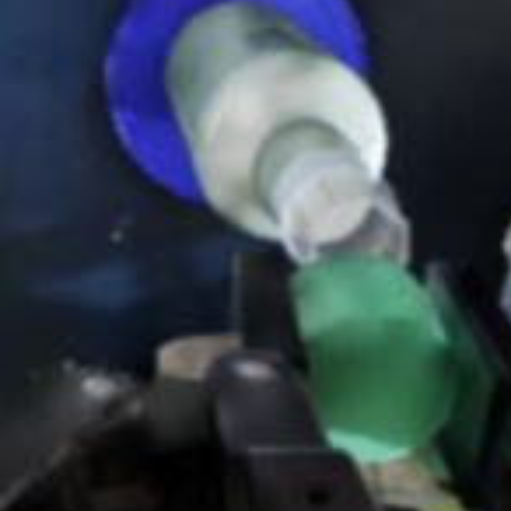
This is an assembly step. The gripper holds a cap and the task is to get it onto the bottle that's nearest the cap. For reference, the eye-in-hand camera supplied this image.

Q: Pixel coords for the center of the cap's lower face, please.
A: (347, 322)
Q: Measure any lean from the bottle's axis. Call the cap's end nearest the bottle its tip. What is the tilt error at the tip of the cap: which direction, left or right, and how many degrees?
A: Right, 5.7°
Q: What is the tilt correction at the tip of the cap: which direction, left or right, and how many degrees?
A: Left, 5.7°
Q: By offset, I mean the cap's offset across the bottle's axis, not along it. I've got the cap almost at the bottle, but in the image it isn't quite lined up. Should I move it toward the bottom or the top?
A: bottom
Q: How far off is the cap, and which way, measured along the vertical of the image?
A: 1.9 mm toward the top
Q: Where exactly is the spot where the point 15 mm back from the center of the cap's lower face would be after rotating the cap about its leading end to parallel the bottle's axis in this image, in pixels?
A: (373, 368)
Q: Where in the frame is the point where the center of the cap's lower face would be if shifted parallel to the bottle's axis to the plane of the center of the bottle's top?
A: (300, 239)
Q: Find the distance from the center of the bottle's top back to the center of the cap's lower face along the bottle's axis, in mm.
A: 36.1
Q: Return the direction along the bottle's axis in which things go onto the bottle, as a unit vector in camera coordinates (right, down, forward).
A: [-0.04, -0.38, 0.93]
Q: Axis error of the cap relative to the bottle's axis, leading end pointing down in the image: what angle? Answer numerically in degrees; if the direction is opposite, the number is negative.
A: -2.0
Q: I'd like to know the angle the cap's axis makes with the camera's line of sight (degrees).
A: 29.3
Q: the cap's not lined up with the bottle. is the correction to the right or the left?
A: to the right
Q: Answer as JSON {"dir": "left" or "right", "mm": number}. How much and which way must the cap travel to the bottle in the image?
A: {"dir": "right", "mm": 11.3}
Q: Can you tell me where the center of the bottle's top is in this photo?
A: (358, 248)
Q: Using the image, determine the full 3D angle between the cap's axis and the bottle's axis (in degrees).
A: 6.1
